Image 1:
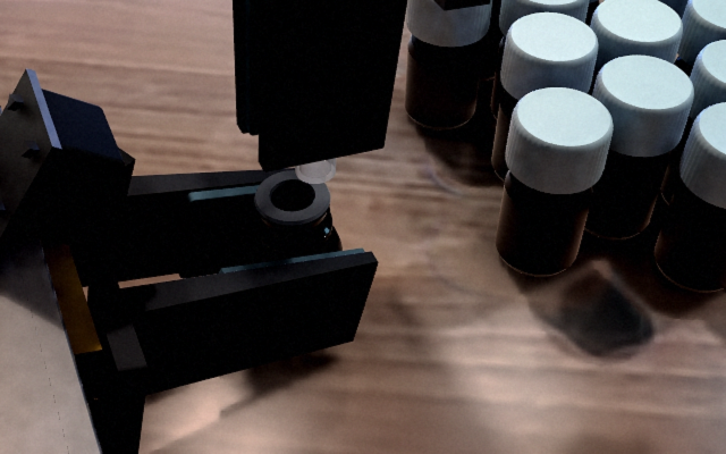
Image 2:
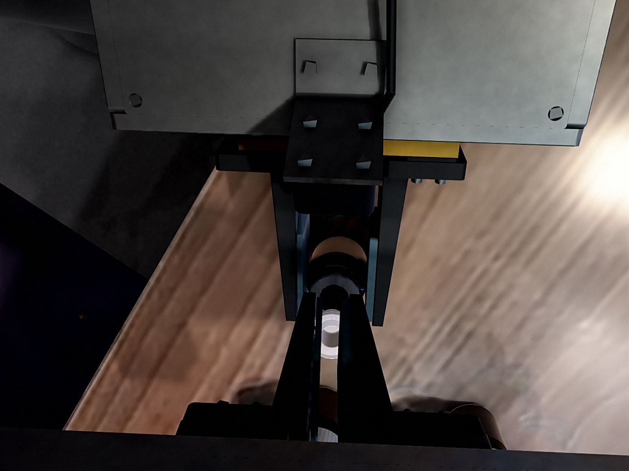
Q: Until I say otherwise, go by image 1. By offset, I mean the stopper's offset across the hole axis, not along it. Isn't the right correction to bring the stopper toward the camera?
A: Yes
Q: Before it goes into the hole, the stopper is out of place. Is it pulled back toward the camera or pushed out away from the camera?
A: Pushed out
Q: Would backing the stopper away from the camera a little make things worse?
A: Yes
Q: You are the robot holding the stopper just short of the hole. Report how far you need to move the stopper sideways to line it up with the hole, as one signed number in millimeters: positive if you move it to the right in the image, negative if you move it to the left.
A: -6 mm
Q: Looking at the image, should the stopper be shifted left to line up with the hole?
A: Yes
